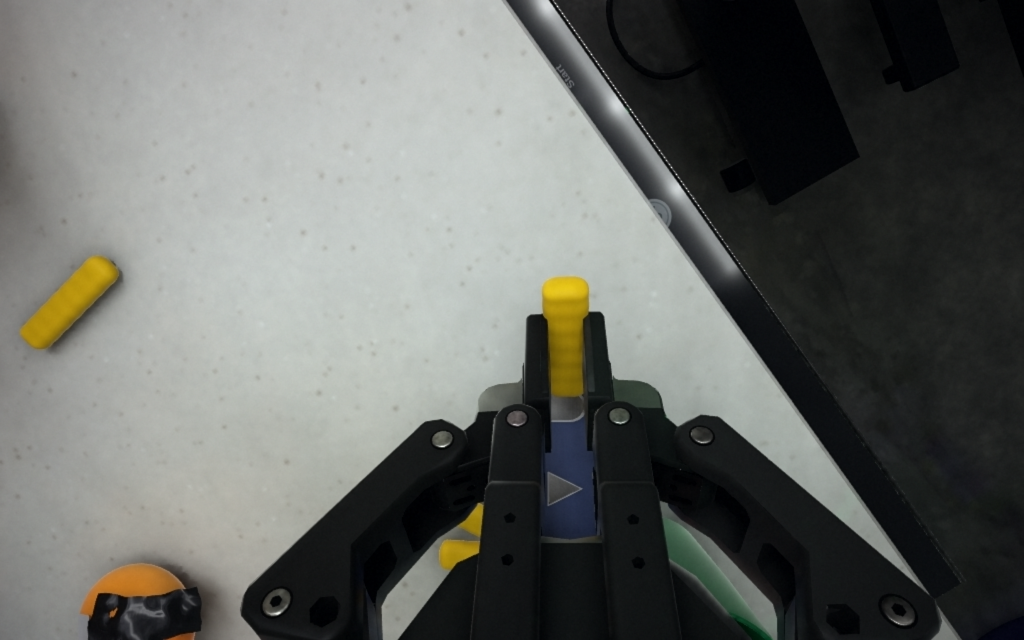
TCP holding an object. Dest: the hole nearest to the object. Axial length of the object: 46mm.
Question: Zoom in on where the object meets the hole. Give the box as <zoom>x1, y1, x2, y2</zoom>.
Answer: <zoom>460, 240, 700, 480</zoom>
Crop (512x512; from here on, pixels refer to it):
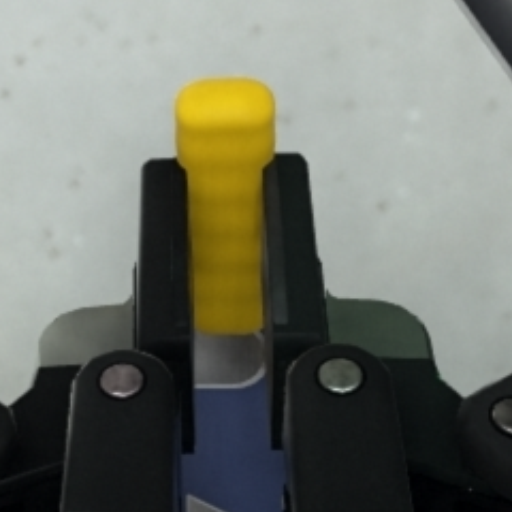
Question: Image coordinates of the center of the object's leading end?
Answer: (228, 321)
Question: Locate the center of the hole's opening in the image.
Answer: (209, 353)
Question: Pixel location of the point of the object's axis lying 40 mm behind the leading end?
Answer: (225, 121)
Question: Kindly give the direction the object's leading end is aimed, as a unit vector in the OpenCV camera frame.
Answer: [0.07, 0.76, 0.65]
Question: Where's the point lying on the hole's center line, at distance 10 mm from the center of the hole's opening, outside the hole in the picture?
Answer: (209, 311)
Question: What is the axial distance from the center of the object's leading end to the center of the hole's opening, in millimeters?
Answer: 10 mm
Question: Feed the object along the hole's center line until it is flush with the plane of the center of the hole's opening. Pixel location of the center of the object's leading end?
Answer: (227, 364)
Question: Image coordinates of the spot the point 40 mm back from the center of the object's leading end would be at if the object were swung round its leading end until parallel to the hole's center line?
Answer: (229, 120)
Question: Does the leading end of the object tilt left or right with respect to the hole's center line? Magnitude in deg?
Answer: Right, 1°
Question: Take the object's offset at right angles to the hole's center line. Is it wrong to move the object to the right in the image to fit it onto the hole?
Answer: Yes
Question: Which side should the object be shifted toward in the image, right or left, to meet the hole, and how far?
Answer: Left, 3 mm
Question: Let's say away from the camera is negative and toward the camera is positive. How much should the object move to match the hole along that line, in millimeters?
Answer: -2 mm
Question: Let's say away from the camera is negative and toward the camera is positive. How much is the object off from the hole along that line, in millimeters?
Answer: +2 mm
